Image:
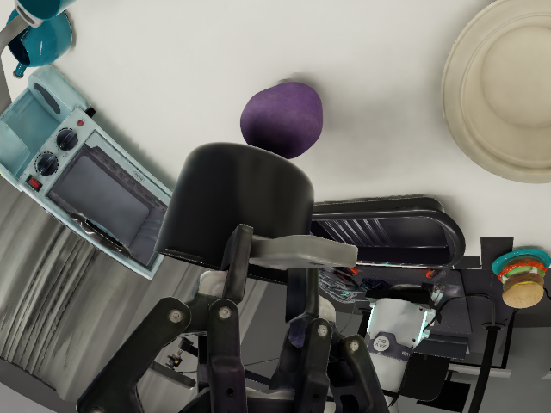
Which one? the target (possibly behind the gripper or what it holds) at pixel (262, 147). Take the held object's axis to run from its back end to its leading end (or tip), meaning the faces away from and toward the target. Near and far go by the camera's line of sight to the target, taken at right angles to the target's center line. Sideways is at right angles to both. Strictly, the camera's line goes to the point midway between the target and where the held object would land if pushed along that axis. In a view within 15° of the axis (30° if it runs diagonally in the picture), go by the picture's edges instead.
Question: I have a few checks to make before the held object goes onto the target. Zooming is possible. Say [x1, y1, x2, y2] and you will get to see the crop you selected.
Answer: [170, 70, 340, 240]
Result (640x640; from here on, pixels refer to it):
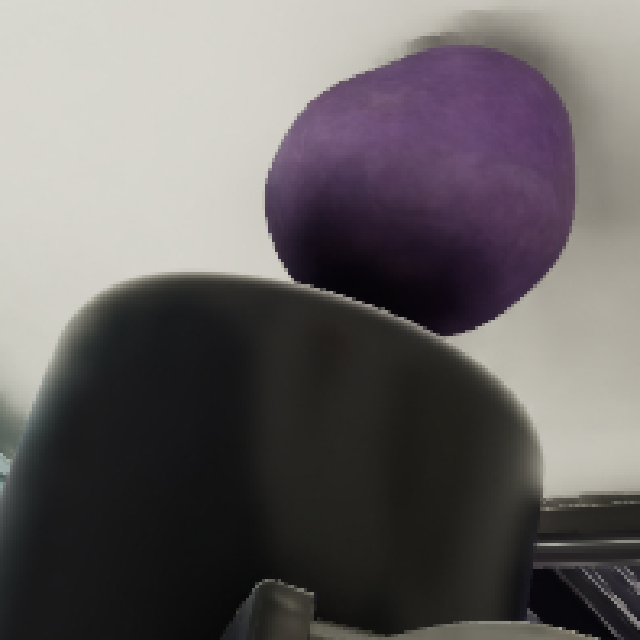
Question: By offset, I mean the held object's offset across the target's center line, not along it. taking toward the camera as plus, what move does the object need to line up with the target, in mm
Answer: +4.1 mm
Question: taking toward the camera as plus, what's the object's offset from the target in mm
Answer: -4.1 mm
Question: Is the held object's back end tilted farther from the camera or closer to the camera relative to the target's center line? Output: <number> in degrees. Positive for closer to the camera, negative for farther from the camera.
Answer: -10
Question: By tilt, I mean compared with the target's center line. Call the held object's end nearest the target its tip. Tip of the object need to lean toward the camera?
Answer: No
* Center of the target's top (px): [348, 291]
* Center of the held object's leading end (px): [308, 373]
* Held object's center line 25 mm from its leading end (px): [277, 481]
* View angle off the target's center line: 55 deg
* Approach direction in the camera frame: [0.39, -0.81, 0.44]
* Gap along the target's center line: 21.1 mm
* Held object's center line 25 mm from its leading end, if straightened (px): [257, 464]
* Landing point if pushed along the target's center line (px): [348, 303]
